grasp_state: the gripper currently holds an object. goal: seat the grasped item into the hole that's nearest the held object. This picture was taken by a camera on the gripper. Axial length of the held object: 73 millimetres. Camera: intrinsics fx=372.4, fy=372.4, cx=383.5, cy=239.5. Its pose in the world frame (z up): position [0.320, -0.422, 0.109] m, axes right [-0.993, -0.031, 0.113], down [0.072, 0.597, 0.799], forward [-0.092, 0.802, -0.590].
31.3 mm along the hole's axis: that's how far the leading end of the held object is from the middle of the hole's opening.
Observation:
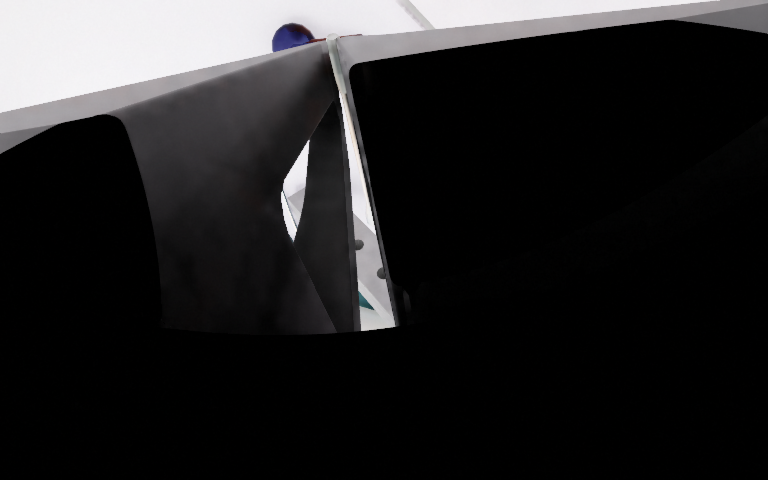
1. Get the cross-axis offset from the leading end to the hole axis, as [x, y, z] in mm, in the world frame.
[-0.2, 0.0, 2.7]
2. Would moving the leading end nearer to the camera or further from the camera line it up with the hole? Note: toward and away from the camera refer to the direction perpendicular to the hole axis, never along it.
nearer
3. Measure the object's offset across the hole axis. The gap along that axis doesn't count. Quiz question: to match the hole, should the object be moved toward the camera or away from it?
Toward it
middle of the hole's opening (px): (383, 273)
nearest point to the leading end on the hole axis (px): (374, 229)
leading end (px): (373, 224)
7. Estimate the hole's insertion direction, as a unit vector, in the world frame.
[-0.14, 0.99, 0.00]
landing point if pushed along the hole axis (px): (382, 268)
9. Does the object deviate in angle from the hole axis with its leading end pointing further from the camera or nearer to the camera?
further
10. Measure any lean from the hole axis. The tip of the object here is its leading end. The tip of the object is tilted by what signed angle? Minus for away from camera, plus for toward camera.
-7.0°
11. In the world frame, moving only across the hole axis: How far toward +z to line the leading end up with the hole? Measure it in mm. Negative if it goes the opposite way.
2.7
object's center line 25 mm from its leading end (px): (364, 182)
